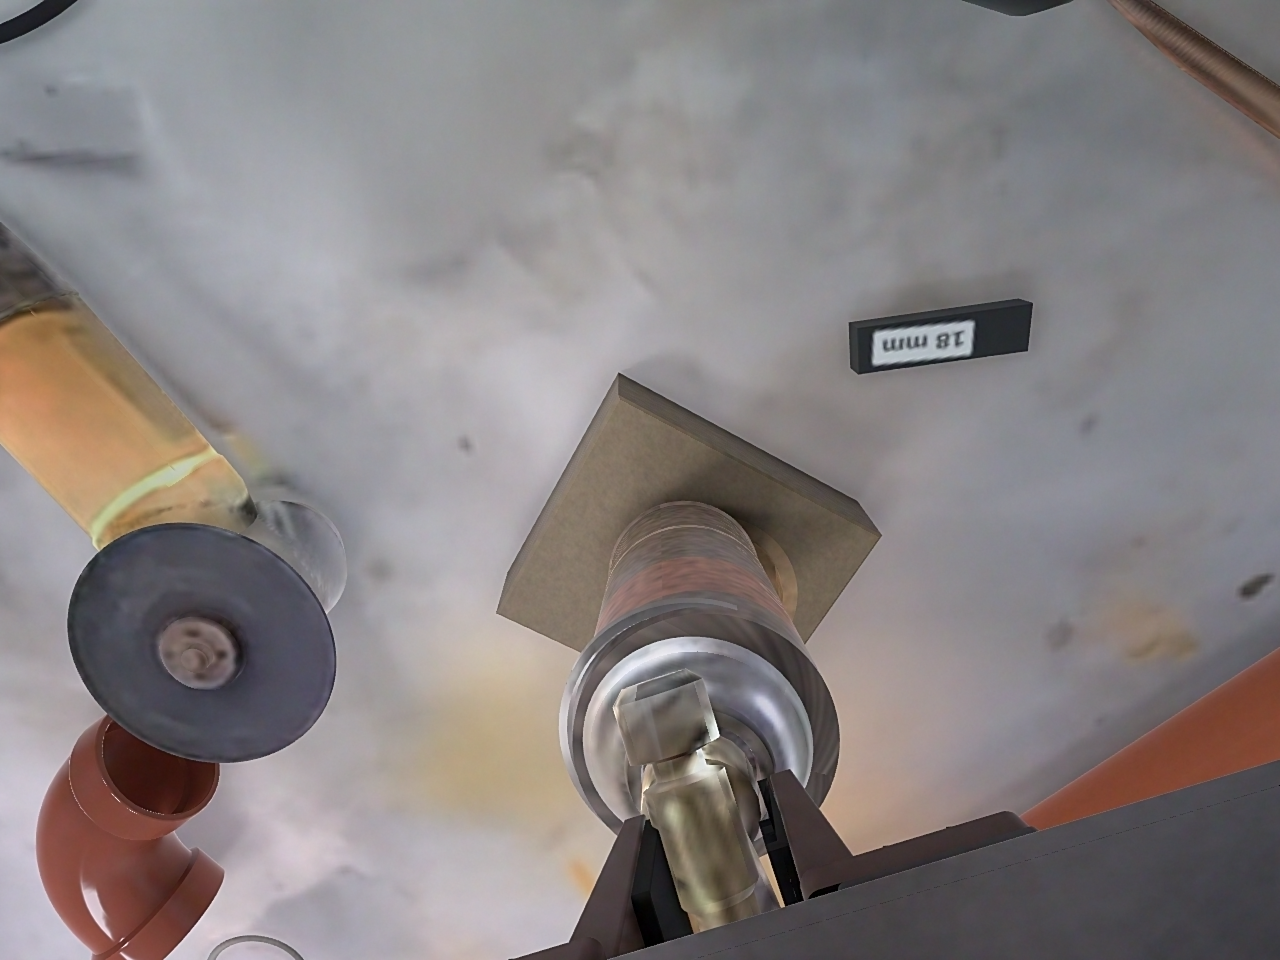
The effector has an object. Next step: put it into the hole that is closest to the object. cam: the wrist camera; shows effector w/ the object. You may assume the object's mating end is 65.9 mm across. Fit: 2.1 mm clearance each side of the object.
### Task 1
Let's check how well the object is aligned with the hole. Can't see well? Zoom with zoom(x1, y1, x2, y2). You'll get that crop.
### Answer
zoom(380, 280, 1060, 960)
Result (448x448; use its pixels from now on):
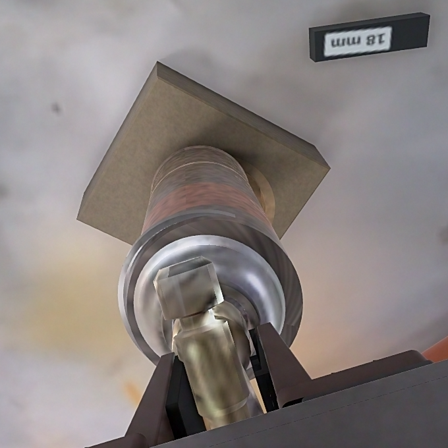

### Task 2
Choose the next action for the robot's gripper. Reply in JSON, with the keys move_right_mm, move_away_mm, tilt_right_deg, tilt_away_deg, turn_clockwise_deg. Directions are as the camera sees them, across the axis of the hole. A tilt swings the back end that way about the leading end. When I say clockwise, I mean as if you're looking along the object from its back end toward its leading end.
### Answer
{"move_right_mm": 7.7, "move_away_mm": 17.9, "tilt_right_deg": 0, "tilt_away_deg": 13, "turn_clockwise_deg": 0}
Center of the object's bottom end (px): (200, 194)
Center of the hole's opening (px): (214, 210)
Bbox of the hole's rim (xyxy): [163, 164, 265, 254]
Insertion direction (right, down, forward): [-0.02, -0.34, 0.94]
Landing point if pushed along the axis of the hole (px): (199, 189)
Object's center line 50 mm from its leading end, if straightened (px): (206, 232)
